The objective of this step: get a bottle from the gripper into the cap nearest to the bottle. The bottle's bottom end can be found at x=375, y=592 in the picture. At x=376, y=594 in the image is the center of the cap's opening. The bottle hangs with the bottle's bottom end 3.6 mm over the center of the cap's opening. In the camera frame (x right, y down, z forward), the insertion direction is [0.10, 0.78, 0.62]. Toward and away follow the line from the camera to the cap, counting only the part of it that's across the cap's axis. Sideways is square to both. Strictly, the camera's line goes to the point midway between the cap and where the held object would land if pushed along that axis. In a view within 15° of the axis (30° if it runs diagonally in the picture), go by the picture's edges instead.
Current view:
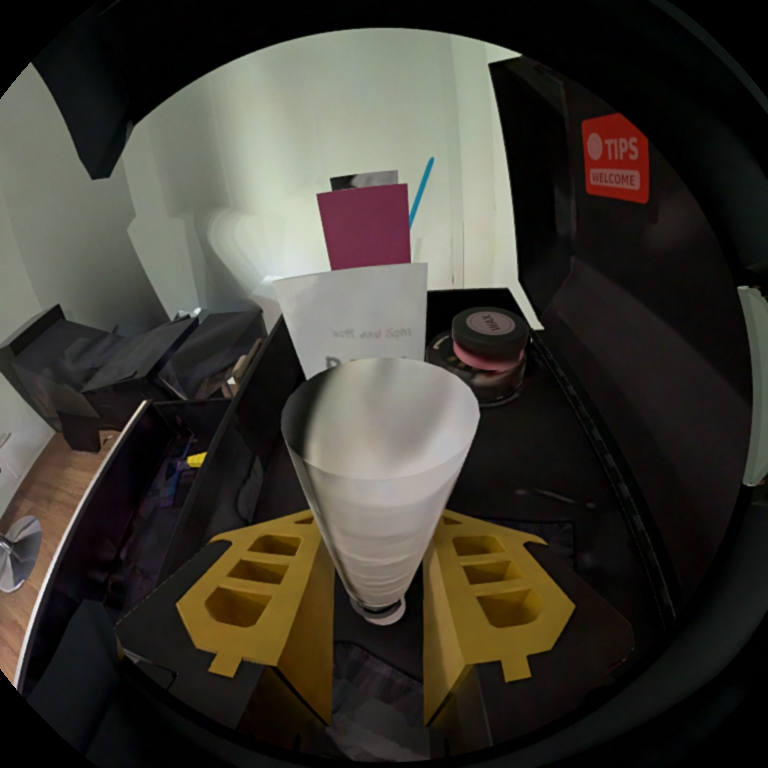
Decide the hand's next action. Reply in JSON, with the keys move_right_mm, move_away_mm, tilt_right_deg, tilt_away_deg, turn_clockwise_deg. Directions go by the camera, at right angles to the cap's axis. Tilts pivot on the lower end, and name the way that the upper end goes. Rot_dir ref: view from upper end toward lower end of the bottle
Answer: {"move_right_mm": 0.1, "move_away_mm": 0.2, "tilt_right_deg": -7, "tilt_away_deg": 3, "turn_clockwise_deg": 0}
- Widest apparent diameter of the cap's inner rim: 44 px
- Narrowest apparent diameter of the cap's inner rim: 39 px
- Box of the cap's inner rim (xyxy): [355, 574, 398, 613]
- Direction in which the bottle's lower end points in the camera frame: [-0.03, 0.78, 0.62]
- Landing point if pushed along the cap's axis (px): x=376, y=594
